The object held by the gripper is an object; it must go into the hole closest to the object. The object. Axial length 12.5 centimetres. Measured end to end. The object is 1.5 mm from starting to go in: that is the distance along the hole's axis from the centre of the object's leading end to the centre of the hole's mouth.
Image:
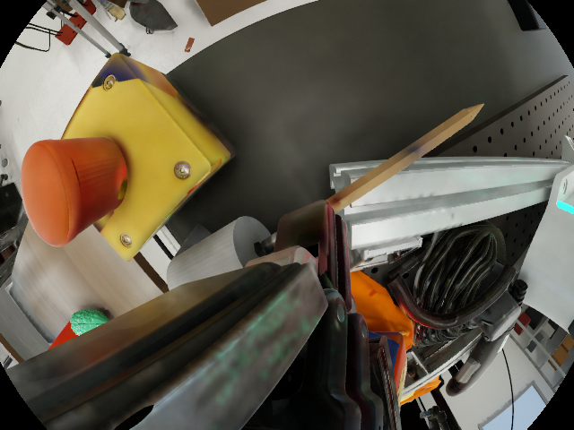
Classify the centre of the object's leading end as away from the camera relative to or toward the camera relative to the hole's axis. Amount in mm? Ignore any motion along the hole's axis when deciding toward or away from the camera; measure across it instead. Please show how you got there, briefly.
Leading end at (264, 248), hole at (259, 250)
Gap along the axis ≈ 1.5 mm
Pushed straight in, it lands at (262, 249)
Its miss has a component of 2.3 px away from the camera
Scale that way ≈ 1.22 px/mm
Offset = 2.3 / 1.22 = 1.9 mm
=> Away, 1.9 mm

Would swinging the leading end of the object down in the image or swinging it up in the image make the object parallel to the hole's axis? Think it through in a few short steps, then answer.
Leading end at (264, 248)
50 mm back along its center line: (366, 183)
If it were straight, that would be at (374, 194)
The difference has a component of 13.5 px up in the image
At about 2.65 px/mm, that's 13.5 / 2.65 = 5.1 mm
Its back end leans asin(5.1 / 50) = 6° that way, so its leading end points down in the image
=> Up

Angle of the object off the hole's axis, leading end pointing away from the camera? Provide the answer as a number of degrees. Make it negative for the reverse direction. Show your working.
If it were straight, the object would be seen about 59° from end-on
It's seen about 67° from end-on
Its back end leans 67 - 59 = 8° away from the camera, so its leading end points toward the camera
=> -8
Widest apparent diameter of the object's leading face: 16 px
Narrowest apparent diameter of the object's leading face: 6 px
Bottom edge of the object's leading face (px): (269, 255)
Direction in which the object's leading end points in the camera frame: [-0.81, 0.53, 0.23]
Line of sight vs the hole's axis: 58 deg
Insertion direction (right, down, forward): [-0.82, 0.44, 0.37]
